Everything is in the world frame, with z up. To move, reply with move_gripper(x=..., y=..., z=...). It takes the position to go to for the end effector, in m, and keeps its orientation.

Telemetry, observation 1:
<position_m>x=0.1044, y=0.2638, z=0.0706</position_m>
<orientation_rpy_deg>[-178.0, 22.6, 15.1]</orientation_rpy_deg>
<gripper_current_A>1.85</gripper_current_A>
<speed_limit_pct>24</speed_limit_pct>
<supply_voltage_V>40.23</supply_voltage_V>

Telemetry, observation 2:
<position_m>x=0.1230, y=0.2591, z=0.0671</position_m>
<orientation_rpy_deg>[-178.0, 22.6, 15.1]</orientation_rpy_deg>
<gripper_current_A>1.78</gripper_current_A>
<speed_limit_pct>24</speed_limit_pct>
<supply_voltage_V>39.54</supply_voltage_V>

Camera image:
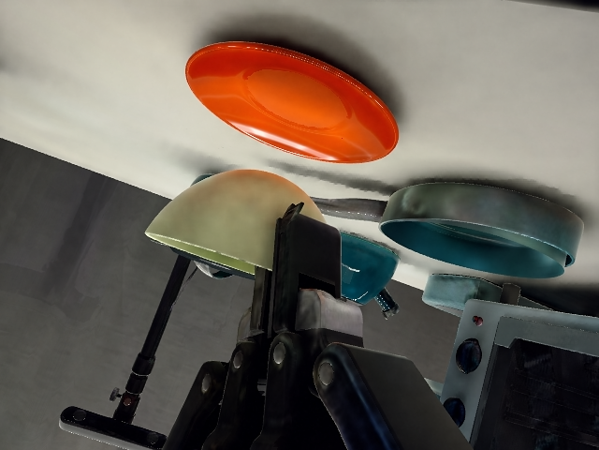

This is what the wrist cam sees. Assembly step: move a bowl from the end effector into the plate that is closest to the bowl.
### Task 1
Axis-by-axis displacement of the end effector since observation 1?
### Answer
x=0.0186, y=-0.0047, z=-0.0035
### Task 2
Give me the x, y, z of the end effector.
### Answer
x=0.1230, y=0.2591, z=0.0671
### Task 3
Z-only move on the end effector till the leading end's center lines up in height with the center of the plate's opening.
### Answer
move_gripper(x=0.1230, y=0.2591, z=0.0346)
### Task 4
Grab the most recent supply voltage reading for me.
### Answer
39.54 V
